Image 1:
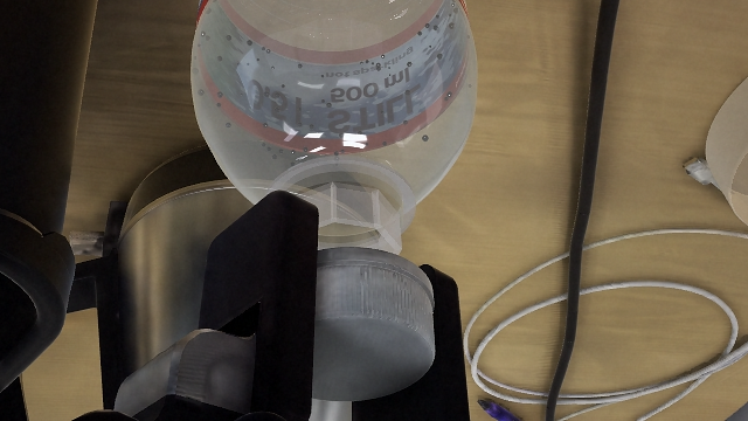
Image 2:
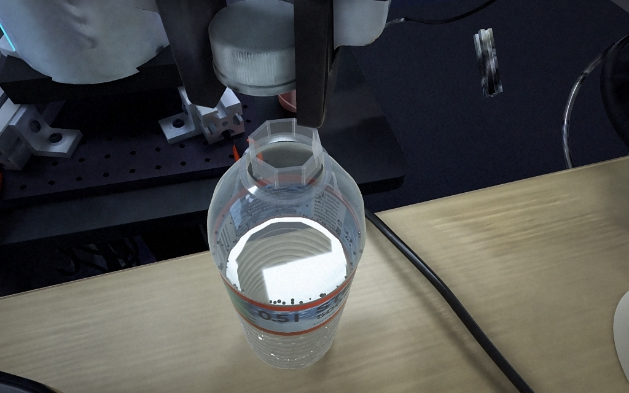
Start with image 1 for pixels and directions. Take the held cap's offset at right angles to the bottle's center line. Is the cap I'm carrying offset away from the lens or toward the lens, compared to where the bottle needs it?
It's offset toward the lens.
